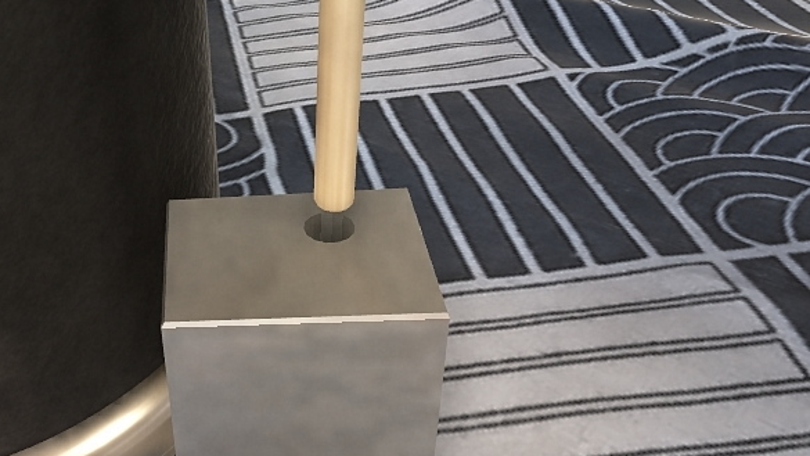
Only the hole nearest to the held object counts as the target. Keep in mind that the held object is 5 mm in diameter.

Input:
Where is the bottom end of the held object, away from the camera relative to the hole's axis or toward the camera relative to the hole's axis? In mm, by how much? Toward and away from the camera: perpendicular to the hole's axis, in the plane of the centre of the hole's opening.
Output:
Away, 2.0 mm
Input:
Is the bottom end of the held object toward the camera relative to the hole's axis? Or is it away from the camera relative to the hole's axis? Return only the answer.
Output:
Away
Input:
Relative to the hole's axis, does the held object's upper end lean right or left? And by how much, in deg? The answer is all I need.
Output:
Right, 1°
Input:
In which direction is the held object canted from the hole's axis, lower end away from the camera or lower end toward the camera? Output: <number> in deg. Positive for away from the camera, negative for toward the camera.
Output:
2
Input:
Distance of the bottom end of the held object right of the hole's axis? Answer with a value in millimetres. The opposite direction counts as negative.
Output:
0.5
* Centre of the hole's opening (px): [329, 227]
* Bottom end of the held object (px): [333, 202]
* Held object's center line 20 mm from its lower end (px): [339, 62]
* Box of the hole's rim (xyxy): [303, 212, 355, 242]
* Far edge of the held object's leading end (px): [333, 190]
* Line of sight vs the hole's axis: 53°
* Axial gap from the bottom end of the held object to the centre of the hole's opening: 2.4 mm
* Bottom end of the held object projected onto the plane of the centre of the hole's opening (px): [333, 218]
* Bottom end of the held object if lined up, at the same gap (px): [329, 211]
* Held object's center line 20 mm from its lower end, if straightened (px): [336, 60]
